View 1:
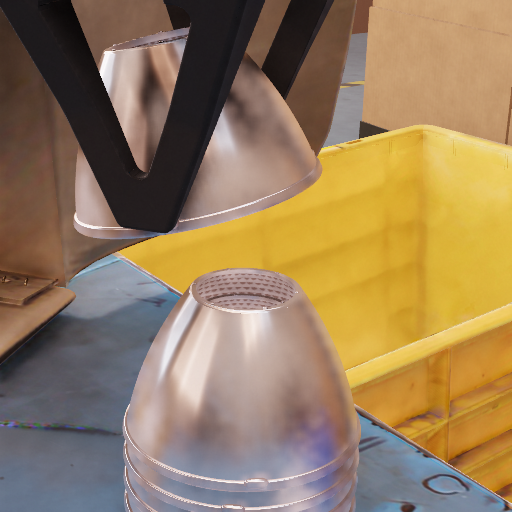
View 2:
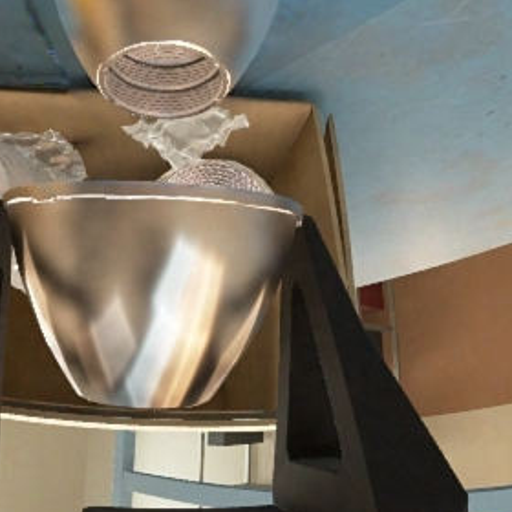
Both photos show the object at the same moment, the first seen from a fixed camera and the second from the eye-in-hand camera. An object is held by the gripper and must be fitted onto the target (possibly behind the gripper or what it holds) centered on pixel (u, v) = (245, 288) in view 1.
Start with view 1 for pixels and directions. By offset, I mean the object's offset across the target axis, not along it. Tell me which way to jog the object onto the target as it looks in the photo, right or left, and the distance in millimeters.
Right, 13.9 millimeters
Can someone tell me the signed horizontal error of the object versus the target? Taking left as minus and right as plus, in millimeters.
-13.9 mm
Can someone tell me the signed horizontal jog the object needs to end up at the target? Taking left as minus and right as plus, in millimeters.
+13.9 mm
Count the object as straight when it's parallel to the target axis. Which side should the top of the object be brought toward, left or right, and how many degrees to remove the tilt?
Right, 14°
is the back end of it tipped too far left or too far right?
left
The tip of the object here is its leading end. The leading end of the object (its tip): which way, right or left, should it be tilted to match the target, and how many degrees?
Left, 14°
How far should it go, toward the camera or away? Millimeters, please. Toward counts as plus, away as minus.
+5.6 mm
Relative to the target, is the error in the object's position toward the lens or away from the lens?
Away from the lens
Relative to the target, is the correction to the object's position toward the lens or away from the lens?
Toward the lens
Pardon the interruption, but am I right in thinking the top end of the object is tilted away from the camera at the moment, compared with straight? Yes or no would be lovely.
Yes
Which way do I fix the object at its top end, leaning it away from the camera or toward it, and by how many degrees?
Toward the camera, 4°
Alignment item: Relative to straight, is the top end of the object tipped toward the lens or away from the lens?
The top end is tipped 4° away from the lens.
